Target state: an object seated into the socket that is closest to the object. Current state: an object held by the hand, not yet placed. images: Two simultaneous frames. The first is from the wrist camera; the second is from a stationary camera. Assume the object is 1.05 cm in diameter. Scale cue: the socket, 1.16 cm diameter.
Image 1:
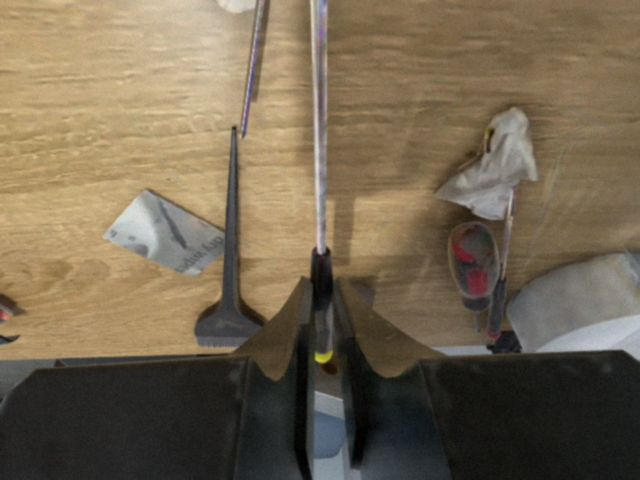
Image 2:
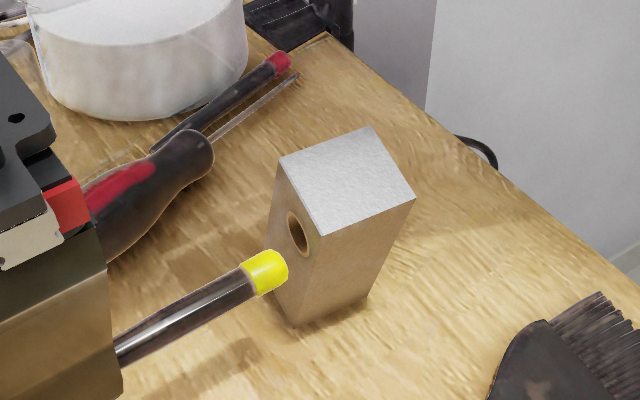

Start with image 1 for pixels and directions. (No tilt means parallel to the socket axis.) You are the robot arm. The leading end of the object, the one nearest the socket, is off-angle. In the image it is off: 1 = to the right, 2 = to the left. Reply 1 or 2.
1
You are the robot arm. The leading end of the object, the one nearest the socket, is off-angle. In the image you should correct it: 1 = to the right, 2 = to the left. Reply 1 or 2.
2
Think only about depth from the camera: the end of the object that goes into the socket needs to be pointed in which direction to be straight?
Toward the camera
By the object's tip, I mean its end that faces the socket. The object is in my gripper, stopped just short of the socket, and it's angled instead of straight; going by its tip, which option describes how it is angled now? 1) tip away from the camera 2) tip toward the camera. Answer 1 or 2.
1
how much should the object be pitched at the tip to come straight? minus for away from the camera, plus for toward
+3°
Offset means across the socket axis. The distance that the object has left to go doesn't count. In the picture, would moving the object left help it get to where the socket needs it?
No
